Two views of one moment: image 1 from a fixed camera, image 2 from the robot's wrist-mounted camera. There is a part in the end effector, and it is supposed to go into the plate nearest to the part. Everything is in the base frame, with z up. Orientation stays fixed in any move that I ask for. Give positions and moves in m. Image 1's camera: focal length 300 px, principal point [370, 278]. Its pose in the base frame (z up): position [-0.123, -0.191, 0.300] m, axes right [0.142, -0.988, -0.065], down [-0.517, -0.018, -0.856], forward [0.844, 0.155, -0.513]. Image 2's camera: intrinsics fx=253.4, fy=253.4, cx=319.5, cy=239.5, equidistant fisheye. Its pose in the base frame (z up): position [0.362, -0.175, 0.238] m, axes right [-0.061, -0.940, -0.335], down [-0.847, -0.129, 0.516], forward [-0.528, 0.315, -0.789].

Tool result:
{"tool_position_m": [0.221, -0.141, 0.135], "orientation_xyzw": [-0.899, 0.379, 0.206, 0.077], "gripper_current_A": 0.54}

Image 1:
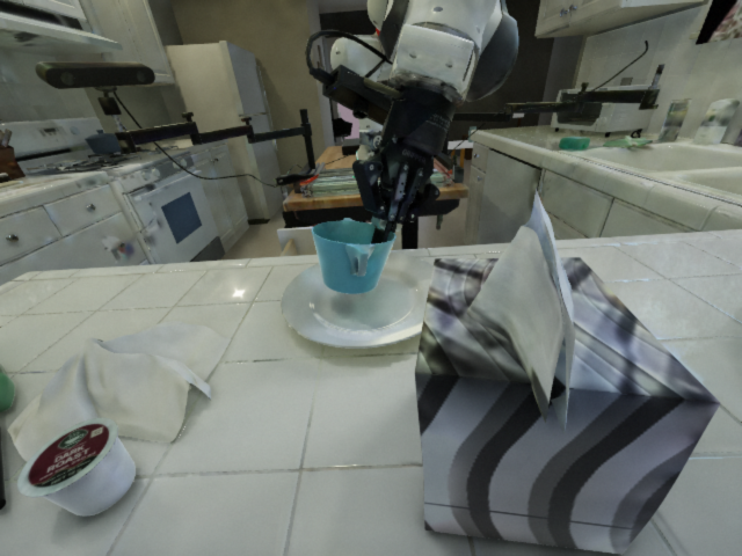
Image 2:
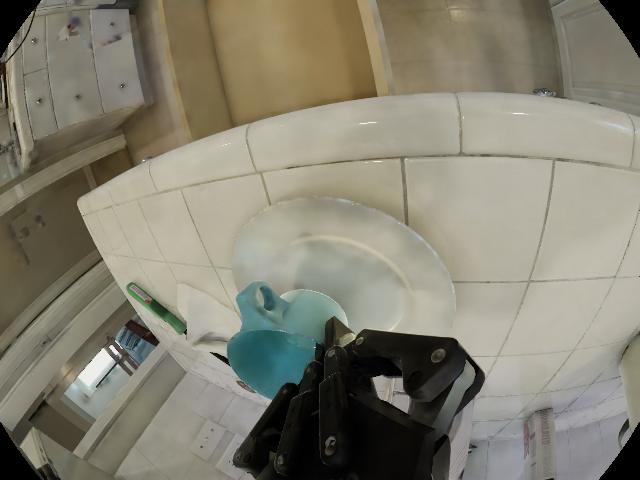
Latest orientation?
[-0.899, 0.379, 0.206, 0.077]
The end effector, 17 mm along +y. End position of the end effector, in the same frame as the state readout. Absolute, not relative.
[0.221, -0.124, 0.135]
